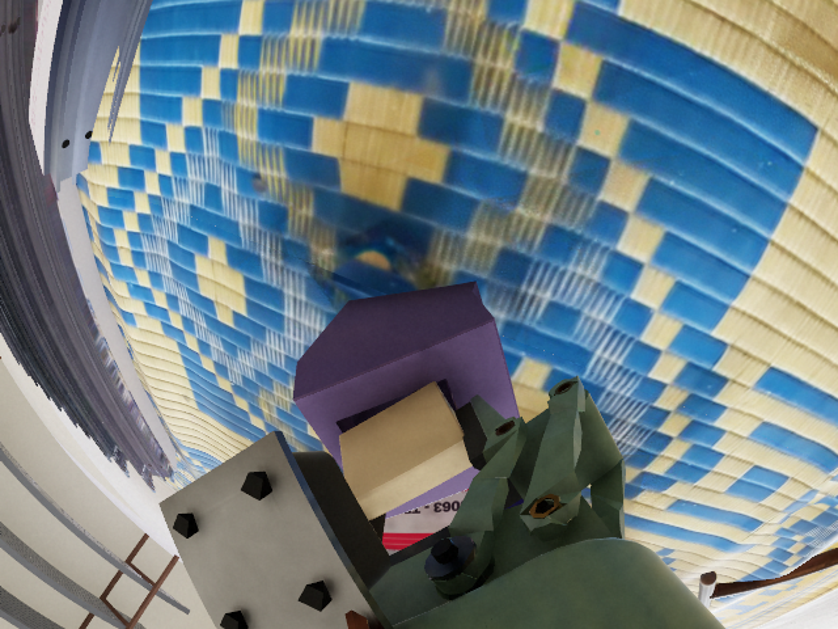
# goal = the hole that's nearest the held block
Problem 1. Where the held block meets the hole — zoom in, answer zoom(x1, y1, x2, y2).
zoom(260, 330, 510, 580)
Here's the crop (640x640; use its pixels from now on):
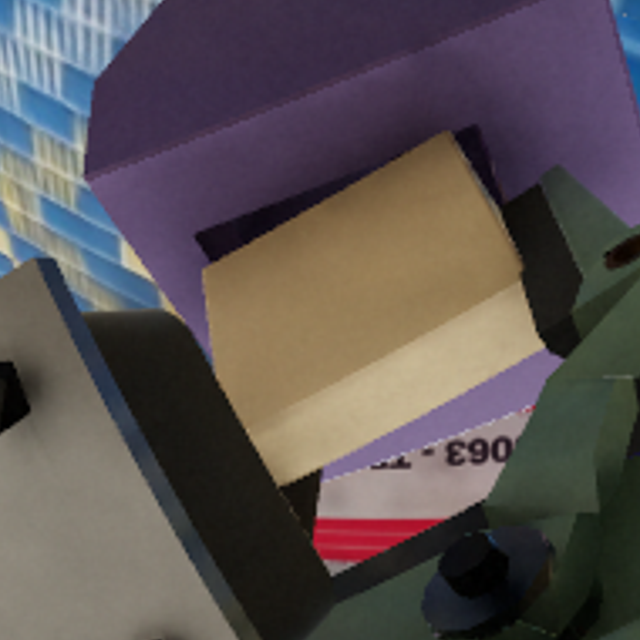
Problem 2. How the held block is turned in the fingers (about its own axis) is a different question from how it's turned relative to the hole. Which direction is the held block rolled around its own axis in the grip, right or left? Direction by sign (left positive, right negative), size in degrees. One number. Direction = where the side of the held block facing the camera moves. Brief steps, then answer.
Across its leading end, its midline runs from [275, 352] to [507, 222]
Square in the fingers, that would run from [280, 357] to [503, 216]
So it's rolled about 4° right
Final answer: -4
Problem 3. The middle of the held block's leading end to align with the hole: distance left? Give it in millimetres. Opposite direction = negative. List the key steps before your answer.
Leading end at [389, 290], hole at [385, 280]
Gap along the axis ≈ 2.8 mm
Pushed straight in, it lands at [387, 279]
Its miss has a component of 2.0 px right
Scale that way ≈ 5.6 px/mm
Offset = 2.0 / 5.6 = 0.4 mm
Final answer: 0.4
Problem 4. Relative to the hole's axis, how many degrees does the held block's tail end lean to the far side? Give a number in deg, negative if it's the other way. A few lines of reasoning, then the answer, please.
If it were straight, the held block would be seen about 45° from end-on
It's seen about 42° from end-on
Its tail end leans 45 - 42 = 3° to the near side, so its leading end points to the far side
Final answer: -3
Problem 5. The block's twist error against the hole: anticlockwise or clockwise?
The twist error is anticlockwise.
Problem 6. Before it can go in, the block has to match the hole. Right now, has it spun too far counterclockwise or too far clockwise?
counterclockwise
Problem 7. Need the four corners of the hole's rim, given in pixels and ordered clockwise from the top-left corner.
[192, 234], [477, 122], [551, 313], [308, 405]
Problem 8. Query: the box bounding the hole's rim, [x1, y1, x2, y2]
[192, 122, 551, 405]
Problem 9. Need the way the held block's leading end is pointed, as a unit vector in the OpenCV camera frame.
[-0.24, -0.36, 0.90]
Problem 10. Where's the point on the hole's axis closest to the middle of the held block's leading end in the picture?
[387, 290]
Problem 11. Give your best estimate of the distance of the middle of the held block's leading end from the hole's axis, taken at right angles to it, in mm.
0.4 mm
